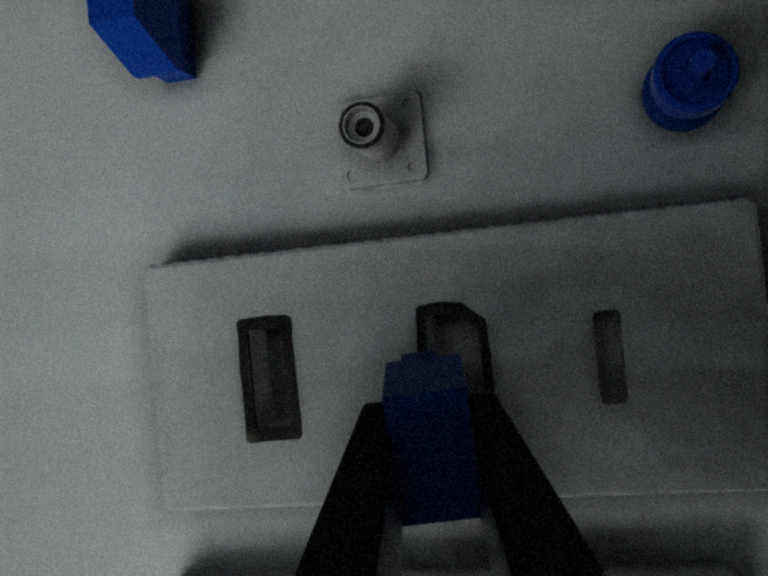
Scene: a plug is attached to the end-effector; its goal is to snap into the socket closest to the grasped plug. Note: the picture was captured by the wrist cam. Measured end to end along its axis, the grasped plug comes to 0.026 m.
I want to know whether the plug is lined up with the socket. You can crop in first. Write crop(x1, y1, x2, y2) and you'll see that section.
crop(330, 330, 560, 560)
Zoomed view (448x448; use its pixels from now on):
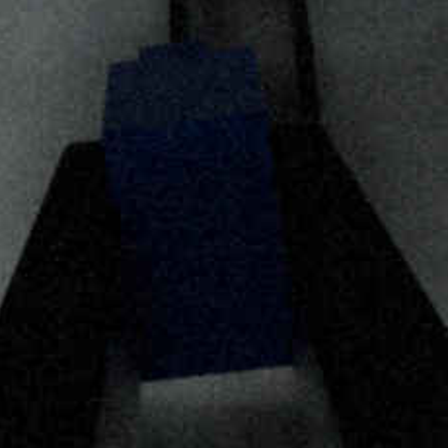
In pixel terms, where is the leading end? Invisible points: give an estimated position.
(194, 125)
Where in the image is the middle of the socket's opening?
(240, 64)
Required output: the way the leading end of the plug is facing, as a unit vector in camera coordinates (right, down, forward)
[0.04, -0.23, 0.97]
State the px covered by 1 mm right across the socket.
10.4
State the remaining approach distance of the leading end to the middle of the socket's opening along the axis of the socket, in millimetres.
Hard to tell when looking along the axis: probably 0 to 11 mm. A side view would settle it.
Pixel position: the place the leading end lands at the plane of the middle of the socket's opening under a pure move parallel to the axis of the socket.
(202, 119)
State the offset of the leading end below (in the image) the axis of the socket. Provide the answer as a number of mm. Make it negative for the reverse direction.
+5.4
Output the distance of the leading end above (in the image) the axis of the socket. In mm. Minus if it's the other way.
-5.4
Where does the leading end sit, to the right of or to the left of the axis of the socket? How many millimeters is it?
3.7 mm left
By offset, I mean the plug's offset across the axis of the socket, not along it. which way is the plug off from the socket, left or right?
left
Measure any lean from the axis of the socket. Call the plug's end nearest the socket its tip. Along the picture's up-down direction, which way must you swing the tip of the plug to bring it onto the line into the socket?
Downward
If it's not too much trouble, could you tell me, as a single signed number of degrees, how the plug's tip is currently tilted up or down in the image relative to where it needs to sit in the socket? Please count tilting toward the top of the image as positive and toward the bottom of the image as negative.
+13.1°
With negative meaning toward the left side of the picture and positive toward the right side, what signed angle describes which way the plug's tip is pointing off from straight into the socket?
-10.4°
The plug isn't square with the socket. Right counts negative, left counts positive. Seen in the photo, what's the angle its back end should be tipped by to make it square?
10.4°
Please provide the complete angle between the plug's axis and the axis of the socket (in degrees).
16.8
